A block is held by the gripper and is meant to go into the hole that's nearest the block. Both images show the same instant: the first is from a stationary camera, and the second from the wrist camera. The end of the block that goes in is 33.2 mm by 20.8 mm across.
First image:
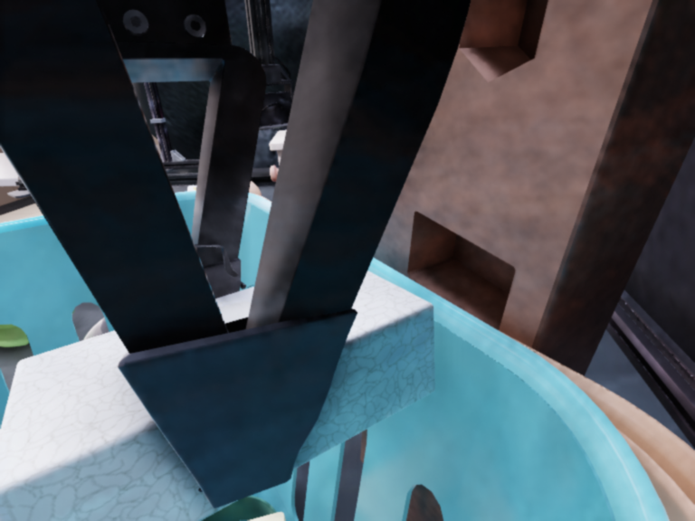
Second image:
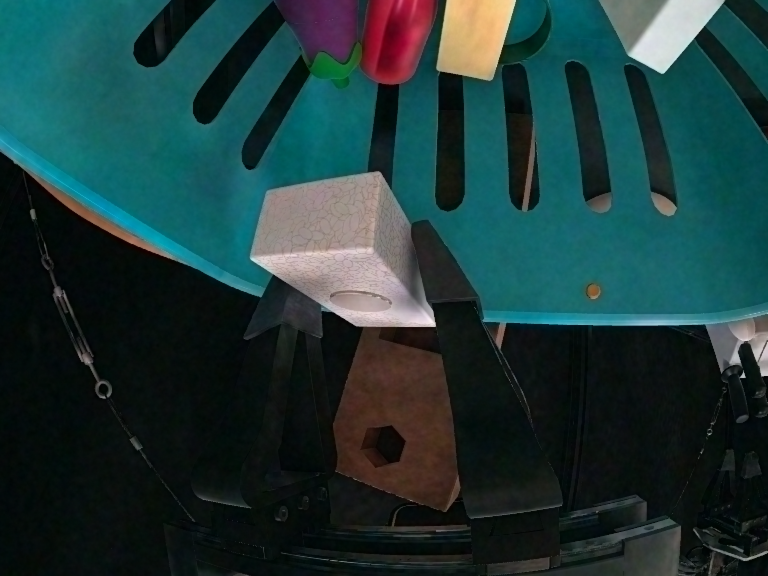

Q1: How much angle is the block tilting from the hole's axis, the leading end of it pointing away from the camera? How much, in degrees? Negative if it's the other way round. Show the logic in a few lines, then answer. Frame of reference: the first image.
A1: If it were straight, the block would be seen about 60° from end-on
It's seen about 60° from end-on
Its tail end leans 60 - 60 = 0°
=> 0

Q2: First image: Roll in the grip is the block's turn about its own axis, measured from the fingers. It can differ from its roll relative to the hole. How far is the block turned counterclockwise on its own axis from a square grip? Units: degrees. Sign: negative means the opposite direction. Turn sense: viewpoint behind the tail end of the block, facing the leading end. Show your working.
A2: Across its leading end, its midline runs from (383, 276) to (388, 355)
Square in the fingers, that would run from (378, 274) to (393, 358)
So it's rolled about 9° clockwise
=> -9

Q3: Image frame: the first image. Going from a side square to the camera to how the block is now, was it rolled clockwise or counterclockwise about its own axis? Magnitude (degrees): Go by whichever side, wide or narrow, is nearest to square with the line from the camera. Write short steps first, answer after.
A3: Across its leading end, its midline runs from (383, 276) to (388, 355)
Square to the camera, that would run from (368, 276) to (404, 360)
So it's rolled about 35° clockwise
=> clockwise, 35°

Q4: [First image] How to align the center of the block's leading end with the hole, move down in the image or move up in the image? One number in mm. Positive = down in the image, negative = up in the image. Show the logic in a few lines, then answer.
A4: Leading end at (386, 317), hole at (452, 271)
Gap along the axis ≈ 23.8 mm
Pushed straight in, it lands at (460, 286)
Its miss has a component of 16.9 px down in the image
Scale that way ≈ 3.93 px/mm
Offset = 16.9 / 3.93 = 4.3 mm
=> -4.3

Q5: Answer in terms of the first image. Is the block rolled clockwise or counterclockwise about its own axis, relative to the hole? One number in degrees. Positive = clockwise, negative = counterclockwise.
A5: -12

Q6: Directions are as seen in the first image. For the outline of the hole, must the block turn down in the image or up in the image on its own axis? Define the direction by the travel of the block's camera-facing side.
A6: down
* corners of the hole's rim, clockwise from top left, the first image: (414, 209), (516, 268), (495, 341), (407, 274)
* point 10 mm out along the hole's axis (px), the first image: (423, 283)
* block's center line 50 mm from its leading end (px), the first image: (155, 413)
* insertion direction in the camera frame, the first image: [0.85, -0.27, 0.46]
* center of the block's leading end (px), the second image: (397, 301)
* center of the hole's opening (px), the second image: (418, 324)
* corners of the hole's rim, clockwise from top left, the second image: (391, 295), (461, 309), (448, 356), (378, 338)
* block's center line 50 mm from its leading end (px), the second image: (343, 247)
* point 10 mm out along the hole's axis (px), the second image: (413, 318)
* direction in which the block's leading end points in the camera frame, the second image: [0.33, 0.33, 0.88]
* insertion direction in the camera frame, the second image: [0.33, 0.33, 0.88]
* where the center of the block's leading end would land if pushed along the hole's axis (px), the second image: (413, 317)
